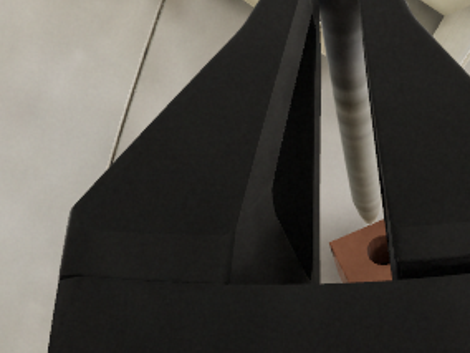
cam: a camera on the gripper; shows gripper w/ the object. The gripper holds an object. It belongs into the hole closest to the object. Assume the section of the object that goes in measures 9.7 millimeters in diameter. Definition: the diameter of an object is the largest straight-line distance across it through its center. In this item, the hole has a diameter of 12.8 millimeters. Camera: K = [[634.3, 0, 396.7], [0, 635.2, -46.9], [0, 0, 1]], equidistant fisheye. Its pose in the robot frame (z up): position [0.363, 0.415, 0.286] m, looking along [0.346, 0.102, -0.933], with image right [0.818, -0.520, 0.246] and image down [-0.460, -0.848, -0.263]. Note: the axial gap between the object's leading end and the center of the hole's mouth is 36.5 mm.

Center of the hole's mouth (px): (383, 250)
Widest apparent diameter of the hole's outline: 33 px
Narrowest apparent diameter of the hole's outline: 29 px
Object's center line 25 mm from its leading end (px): (365, 183)
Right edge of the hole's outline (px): (399, 248)
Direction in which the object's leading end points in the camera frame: [0.02, 0.75, 0.66]
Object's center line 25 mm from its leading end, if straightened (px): (364, 184)
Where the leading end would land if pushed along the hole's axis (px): (375, 255)
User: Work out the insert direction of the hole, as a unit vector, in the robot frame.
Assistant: [-0.09, -0.58, -0.81]
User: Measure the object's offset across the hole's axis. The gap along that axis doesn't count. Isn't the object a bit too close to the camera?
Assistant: Yes
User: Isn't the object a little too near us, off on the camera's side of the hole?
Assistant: Yes
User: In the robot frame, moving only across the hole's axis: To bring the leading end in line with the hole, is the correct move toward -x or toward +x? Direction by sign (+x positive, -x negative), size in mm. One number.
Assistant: +3.6
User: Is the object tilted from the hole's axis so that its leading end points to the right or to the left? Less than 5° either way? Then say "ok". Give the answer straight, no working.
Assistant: ok
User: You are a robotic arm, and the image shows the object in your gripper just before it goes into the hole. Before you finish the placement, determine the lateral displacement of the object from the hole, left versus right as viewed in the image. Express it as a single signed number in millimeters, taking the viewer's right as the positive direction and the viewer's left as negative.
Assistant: -3.1 mm
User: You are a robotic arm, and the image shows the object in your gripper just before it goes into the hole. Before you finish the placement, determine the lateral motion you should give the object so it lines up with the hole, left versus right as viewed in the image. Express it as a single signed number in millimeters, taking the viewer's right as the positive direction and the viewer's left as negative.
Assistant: +3.1 mm
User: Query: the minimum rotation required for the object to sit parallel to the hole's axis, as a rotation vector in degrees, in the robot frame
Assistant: [0, 0, 0]
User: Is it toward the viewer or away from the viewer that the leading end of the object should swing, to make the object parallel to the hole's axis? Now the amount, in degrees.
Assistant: 0.2° away
